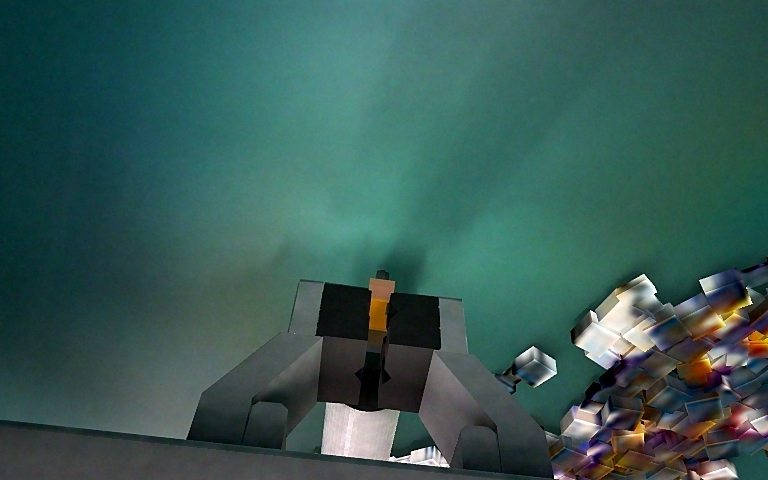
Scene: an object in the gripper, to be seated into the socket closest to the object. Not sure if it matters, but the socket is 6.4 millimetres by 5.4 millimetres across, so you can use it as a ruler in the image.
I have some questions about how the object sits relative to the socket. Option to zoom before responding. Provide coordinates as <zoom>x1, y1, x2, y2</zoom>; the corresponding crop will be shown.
<zoom>260, 250, 450, 440</zoom>
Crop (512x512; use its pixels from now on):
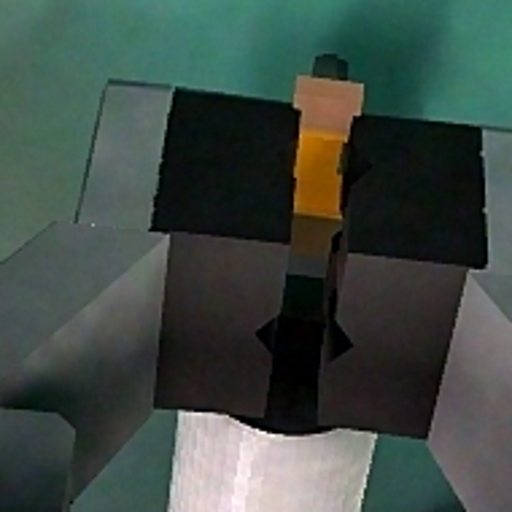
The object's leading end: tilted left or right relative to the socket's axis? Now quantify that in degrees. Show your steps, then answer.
Leading end at (302, 254)
10 mm back along its center line: (317, 166)
If it were straight, that would be at (317, 166)
The difference has a component of 0.0 px right
At about 13.34 px/mm, that's 0.0 / 13.34 = 0.0 mm
Its back end leans asin(0.0 / 10) = 0° that way
Answer: 0°
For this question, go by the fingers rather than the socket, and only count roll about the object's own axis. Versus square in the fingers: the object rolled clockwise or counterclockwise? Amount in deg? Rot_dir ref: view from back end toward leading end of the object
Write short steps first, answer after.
Across its leading end, its midline runs from (269, 250) to (335, 259)
Square in the fingers, that would run from (269, 251) to (335, 258)
So it's rolled about 1° clockwise
Answer: Clockwise, 1°
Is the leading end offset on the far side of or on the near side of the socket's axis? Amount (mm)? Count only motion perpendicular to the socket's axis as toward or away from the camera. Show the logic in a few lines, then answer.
Leading end at (302, 254), socket at (289, 350)
Gap along the axis ≈ 6.7 mm
Pushed straight in, it lands at (293, 309)
Its miss has a component of 40.7 px to the far side
Scale that way ≈ 9.91 px/mm
Offset = 40.7 / 9.91 = 4.1 mm
Answer: Far side, 4.1 mm
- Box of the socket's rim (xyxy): [245, 317, 332, 384]
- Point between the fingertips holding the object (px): (315, 157)
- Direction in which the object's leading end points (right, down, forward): [-0.12, 0.76, 0.63]
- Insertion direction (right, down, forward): [-0.12, 0.76, 0.64]
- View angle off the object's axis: 42°
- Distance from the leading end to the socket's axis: 4.1 mm
